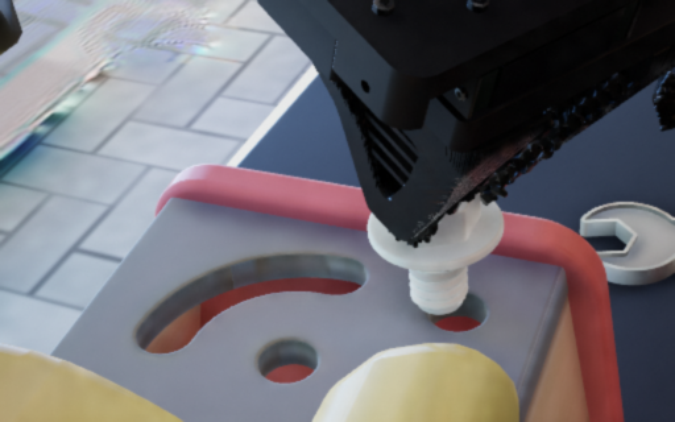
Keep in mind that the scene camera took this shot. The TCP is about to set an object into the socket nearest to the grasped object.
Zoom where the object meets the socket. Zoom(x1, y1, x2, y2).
zoom(360, 190, 530, 360)
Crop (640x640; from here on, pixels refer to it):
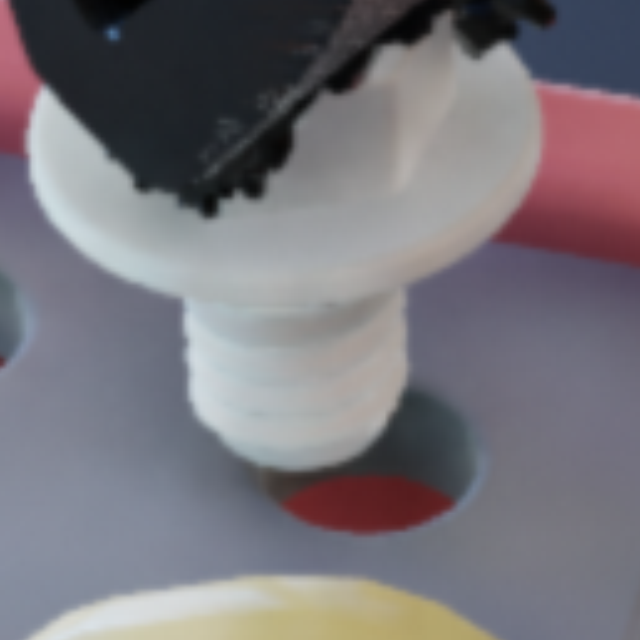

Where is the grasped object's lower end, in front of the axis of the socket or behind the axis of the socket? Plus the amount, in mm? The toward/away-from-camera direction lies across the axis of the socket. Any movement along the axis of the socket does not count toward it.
Behind, 1.0 mm

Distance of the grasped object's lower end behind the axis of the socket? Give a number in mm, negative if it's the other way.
1.0

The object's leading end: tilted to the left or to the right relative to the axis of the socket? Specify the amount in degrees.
Right, 1 degree

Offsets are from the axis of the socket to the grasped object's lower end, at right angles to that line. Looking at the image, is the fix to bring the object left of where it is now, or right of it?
The fix is to bring it right.

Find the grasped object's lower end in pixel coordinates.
(301, 407)

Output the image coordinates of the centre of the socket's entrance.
(367, 454)

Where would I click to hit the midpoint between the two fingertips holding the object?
(253, 55)

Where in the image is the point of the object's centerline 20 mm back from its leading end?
(287, 181)

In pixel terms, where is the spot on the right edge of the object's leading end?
(399, 403)

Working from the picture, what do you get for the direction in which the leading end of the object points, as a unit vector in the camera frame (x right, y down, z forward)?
[0.09, 0.80, 0.59]

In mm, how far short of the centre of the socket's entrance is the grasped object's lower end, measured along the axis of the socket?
3.6 mm

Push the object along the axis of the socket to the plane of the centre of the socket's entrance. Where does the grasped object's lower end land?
(303, 446)

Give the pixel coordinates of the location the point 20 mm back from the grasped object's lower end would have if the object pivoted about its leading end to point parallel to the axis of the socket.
(291, 184)
